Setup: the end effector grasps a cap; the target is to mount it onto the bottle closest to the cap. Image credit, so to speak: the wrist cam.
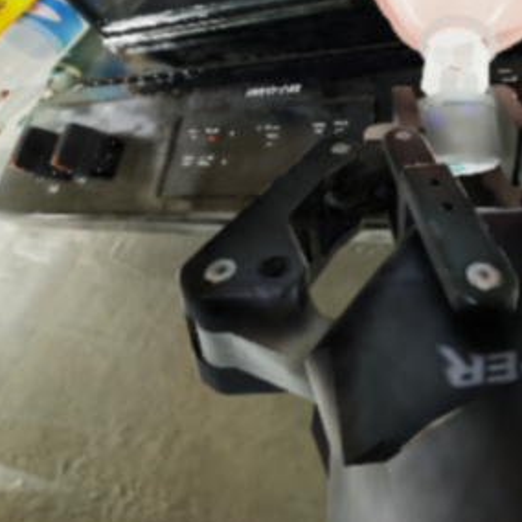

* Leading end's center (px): (452, 106)
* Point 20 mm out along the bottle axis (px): (451, 128)
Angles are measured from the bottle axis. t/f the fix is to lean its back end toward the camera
true
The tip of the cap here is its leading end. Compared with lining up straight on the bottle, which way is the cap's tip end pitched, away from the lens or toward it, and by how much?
Toward the lens, 16.4°
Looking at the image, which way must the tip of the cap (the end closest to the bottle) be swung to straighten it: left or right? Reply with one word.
right
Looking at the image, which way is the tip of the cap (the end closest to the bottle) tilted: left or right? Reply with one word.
left
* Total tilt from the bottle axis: 18.8°
